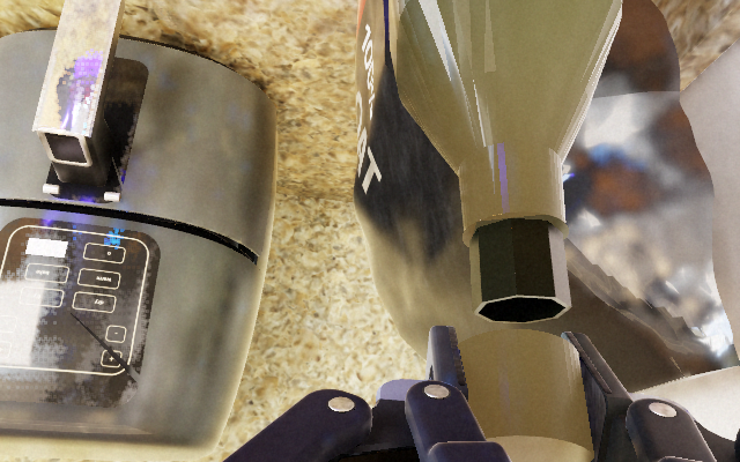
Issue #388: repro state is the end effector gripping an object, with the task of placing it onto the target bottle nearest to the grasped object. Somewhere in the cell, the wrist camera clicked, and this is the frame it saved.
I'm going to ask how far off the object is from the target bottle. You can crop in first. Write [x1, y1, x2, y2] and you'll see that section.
[350, 142, 670, 462]
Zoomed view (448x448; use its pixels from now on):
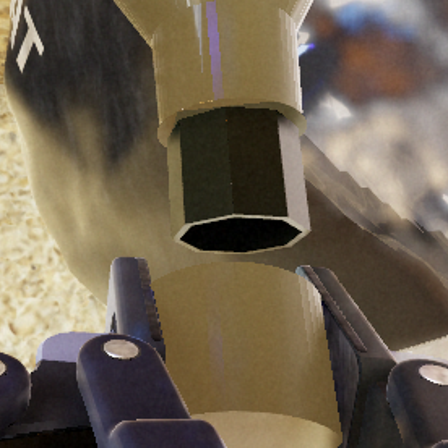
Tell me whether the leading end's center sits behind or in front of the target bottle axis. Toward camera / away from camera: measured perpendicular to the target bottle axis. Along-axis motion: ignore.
In front
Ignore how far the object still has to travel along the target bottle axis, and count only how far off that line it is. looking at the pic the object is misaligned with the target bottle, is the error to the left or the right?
to the left
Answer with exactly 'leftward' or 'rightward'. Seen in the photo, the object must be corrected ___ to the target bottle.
rightward
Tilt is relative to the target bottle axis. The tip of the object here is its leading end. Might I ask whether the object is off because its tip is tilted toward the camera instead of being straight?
No
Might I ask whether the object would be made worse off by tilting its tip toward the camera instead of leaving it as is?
No
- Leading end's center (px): x=227, y=304
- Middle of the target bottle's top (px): x=239, y=236
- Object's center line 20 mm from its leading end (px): x=236, y=414
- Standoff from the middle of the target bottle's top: 15.7 mm
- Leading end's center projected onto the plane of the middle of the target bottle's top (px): x=221, y=221
